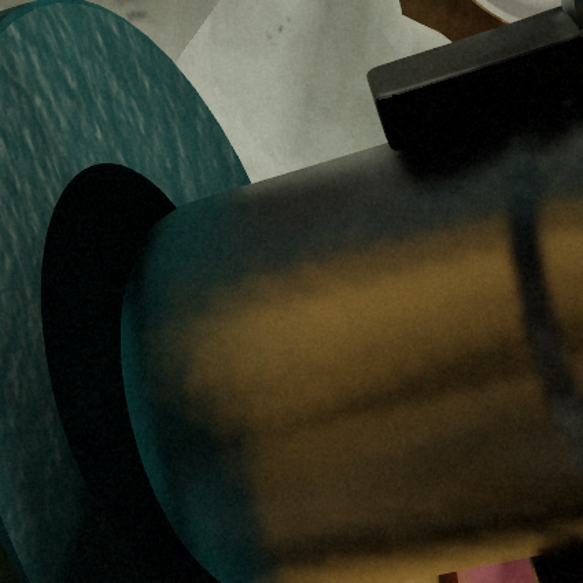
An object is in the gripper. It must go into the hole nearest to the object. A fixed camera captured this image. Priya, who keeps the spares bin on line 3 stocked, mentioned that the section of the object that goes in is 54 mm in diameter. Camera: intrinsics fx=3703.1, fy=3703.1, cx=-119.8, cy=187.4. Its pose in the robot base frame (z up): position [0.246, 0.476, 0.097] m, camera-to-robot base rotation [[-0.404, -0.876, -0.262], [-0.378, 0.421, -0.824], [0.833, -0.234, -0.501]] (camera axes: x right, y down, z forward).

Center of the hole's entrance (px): [151, 370]
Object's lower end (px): [207, 410]
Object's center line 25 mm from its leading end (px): [380, 367]
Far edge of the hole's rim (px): [241, 350]
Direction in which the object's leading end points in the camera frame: [-0.83, 0.25, 0.49]
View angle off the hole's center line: 63°
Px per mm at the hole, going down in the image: 7.8
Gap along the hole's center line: 2.3 mm
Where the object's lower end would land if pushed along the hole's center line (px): [192, 413]
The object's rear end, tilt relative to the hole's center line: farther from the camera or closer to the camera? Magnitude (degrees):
0°
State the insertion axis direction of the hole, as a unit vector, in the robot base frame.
[0.00, 0.00, -1.00]
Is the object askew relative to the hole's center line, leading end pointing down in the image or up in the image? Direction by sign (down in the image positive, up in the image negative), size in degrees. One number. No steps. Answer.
1
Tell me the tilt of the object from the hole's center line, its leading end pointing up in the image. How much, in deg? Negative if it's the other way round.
-1
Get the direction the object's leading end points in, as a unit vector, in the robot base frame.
[-0.01, 0.01, -1.00]
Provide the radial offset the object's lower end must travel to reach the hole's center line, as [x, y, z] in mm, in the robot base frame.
[9.3, 5.2, 0.0]
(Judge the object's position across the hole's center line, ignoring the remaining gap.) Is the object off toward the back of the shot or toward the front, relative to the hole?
Toward the back
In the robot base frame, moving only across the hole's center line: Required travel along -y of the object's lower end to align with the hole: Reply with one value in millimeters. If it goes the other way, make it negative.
-5.2
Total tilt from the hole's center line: 1°
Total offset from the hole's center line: 10.7 mm
